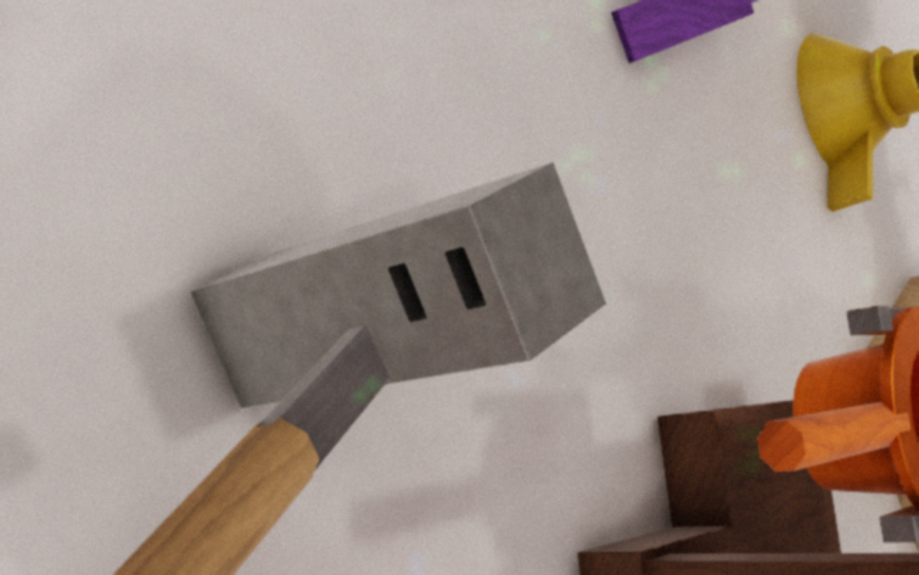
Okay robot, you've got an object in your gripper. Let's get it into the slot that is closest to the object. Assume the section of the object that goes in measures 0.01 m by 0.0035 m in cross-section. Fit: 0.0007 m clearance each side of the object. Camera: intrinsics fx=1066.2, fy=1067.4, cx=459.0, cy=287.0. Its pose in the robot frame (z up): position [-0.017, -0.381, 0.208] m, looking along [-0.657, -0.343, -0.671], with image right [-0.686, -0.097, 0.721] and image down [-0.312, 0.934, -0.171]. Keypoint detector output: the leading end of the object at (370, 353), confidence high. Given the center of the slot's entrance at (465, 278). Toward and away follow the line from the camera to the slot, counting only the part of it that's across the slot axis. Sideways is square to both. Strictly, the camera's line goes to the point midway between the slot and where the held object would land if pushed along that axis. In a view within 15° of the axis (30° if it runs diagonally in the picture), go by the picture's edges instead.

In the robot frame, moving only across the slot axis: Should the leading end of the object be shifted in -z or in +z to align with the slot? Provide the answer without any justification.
-z

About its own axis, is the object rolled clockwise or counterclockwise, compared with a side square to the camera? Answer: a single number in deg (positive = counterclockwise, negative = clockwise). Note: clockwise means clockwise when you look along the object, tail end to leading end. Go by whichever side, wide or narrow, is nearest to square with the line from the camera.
-30

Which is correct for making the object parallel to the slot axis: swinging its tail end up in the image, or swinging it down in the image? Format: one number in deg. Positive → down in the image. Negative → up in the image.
-11

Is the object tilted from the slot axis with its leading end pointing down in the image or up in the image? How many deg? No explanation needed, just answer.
up, 11°

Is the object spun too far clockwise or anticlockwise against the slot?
clockwise

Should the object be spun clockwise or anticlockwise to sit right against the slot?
anticlockwise

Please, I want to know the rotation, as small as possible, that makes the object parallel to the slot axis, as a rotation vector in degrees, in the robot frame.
[-9, 11, -8]

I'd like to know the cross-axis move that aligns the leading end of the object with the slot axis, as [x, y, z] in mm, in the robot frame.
[1.5, -1.8, -0.8]

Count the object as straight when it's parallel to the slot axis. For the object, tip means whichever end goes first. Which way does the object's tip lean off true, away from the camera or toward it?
Away

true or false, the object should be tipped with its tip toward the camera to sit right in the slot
true
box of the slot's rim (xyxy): [444, 246, 486, 309]
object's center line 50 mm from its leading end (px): (197, 550)
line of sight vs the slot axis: 43°
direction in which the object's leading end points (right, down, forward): [0.35, -0.42, 0.84]
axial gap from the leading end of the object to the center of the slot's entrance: 28.5 mm
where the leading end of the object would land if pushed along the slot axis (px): (473, 289)
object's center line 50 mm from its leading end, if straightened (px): (112, 513)
